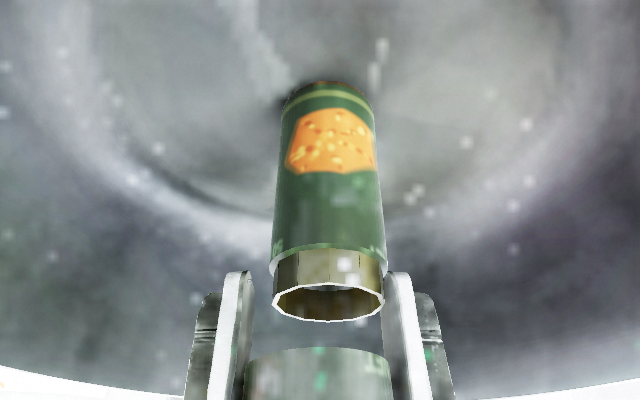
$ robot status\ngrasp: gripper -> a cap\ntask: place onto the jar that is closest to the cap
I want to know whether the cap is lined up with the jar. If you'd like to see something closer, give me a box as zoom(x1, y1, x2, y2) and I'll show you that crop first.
zoom(220, 150, 470, 400)
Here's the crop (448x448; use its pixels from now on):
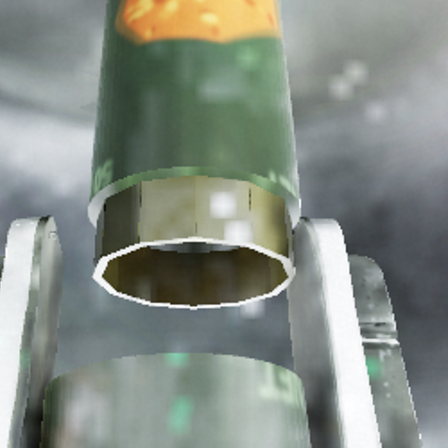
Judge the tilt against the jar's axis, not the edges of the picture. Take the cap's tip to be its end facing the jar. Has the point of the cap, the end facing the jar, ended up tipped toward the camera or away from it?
Away from it
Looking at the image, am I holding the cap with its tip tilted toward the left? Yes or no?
Yes
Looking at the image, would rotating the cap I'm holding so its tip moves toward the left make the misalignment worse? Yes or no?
Yes
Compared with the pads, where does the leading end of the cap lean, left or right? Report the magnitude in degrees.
1° left
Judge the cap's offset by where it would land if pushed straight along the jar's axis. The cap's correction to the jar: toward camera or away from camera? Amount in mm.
Away from camera, 6 mm.
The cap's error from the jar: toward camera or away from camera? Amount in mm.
Toward camera, 6 mm.
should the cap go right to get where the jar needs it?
yes
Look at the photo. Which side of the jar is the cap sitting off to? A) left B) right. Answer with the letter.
A
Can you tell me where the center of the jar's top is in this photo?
(194, 278)
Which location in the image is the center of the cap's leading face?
(174, 395)
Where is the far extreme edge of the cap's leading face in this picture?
(175, 426)
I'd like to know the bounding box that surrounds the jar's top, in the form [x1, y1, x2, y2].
[94, 239, 296, 309]
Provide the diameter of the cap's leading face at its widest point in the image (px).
259
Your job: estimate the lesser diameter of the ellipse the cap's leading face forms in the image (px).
74
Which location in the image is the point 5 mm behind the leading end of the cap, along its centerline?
(175, 430)
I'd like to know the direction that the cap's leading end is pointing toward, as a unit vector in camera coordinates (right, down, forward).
[-0.03, -0.79, 0.62]
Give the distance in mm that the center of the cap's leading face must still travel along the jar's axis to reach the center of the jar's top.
21 mm
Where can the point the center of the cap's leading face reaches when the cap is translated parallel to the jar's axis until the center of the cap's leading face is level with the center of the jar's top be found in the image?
(176, 265)
